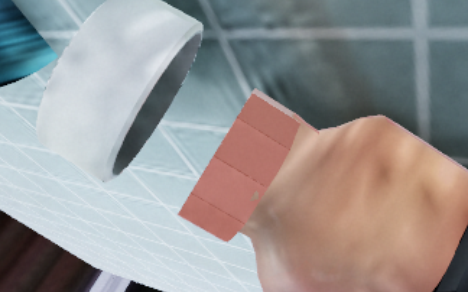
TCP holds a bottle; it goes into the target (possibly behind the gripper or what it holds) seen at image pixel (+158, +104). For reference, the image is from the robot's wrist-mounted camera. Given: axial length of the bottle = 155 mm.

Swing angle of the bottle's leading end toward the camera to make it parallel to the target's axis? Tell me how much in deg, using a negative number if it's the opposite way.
1
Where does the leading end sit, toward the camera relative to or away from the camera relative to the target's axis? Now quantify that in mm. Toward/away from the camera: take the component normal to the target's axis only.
Can't tell exactly from this view: somewhere between 4.0 mm toward and 6.0 mm away. I'd look again from closer, or from another side.
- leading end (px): (215, 150)
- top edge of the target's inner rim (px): (200, 35)
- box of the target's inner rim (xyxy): [111, 33, 200, 175]
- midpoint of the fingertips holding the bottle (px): (449, 234)
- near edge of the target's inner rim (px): (146, 95)
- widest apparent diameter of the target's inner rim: 165 px
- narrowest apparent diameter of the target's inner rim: 25 px
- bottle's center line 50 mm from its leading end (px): (380, 248)
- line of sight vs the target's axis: 82°
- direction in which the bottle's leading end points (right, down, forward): [-0.84, -0.51, -0.15]
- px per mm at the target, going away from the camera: 0.6
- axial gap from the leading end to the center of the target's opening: 16.6 mm
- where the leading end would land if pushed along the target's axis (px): (154, 115)
